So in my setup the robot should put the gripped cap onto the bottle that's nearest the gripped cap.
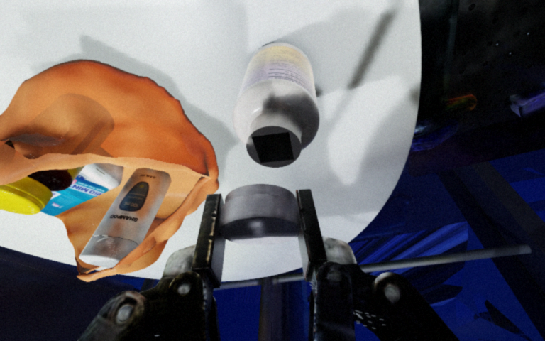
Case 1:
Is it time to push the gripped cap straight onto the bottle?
No. Swing the gripped cap's tail end 6° to the left and 8° toward the viewer, pivoting on its leading end. Move the gripped cap 4.2 mm to the right and 9.9 mm toward the viewer. Then slide it straight on.
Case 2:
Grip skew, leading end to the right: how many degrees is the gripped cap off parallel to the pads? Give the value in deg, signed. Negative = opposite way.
2
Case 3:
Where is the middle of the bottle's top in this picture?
(273, 148)
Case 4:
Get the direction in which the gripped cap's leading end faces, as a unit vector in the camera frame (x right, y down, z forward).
[-0.03, -0.82, 0.57]
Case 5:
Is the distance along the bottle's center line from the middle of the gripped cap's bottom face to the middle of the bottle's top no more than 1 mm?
No
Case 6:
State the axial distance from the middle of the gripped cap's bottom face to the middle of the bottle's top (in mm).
30.8 mm
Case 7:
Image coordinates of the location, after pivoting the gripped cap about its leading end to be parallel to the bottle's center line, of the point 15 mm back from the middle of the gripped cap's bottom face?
(257, 228)
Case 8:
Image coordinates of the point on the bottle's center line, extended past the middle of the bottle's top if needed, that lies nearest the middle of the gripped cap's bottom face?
(270, 191)
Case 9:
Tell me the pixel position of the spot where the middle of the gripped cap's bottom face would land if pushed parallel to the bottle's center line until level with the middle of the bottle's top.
(265, 160)
